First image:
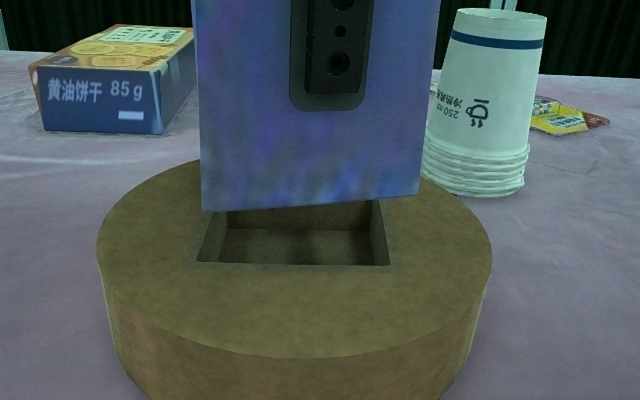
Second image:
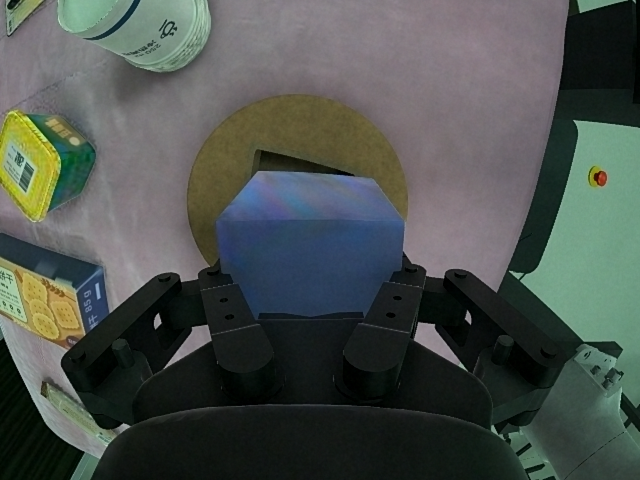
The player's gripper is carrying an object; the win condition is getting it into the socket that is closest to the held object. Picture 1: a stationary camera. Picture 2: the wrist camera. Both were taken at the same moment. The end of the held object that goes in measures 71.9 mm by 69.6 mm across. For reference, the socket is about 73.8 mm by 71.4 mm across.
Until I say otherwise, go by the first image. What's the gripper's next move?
Twist the object 11° clockwise, as seen from its back end. Move the object 14.3 mm farther from the camera. Then guide it straight in.
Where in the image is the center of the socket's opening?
(299, 217)
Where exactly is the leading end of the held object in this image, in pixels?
(300, 162)
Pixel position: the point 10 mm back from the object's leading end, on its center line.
(300, 137)
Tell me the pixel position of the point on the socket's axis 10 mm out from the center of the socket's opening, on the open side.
(299, 196)
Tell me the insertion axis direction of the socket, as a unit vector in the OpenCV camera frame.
[-0.06, 0.88, 0.46]
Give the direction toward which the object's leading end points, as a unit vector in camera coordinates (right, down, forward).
[-0.04, 0.88, 0.47]
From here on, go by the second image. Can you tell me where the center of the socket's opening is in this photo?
(295, 211)
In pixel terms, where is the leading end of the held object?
(314, 231)
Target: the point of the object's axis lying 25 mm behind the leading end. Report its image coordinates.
(314, 247)
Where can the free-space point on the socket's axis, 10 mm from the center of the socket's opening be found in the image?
(294, 215)
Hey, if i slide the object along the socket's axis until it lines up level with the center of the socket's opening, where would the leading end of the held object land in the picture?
(314, 216)
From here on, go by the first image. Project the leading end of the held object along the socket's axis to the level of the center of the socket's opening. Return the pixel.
(297, 234)
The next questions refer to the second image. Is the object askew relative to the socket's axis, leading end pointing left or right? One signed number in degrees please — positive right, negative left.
0
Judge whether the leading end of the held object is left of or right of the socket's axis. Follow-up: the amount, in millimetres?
14.2 mm right
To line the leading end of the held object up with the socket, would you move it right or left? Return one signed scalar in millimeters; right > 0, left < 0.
-14.2
